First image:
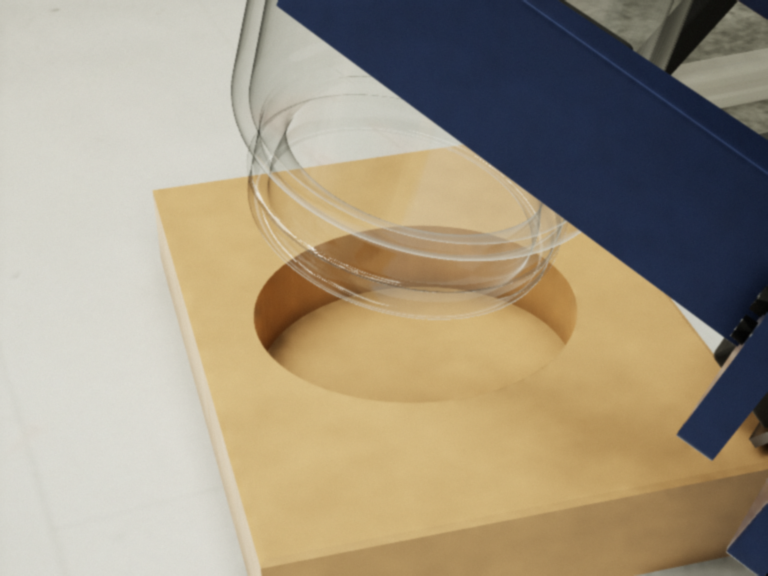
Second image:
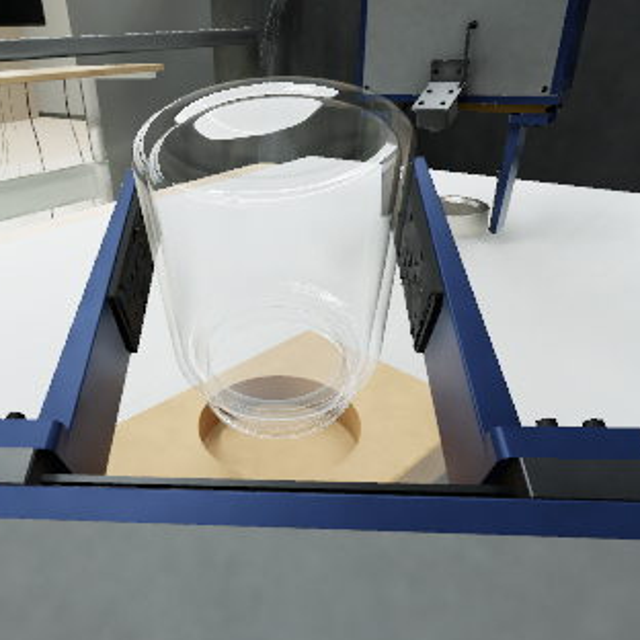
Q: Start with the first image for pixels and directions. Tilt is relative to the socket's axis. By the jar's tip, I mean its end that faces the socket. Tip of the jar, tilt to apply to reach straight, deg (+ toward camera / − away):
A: 8°

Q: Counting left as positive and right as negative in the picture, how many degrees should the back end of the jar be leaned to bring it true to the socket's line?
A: 15°

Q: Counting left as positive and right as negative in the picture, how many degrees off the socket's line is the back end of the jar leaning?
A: -15°

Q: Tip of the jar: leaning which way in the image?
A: Left

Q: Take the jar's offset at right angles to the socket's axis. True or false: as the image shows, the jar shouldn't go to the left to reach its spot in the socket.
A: True

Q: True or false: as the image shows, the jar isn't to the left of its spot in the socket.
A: False

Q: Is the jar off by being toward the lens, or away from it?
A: Away from the lens, 1.2 mm.

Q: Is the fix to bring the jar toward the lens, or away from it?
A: Toward the lens, 1.2 mm.
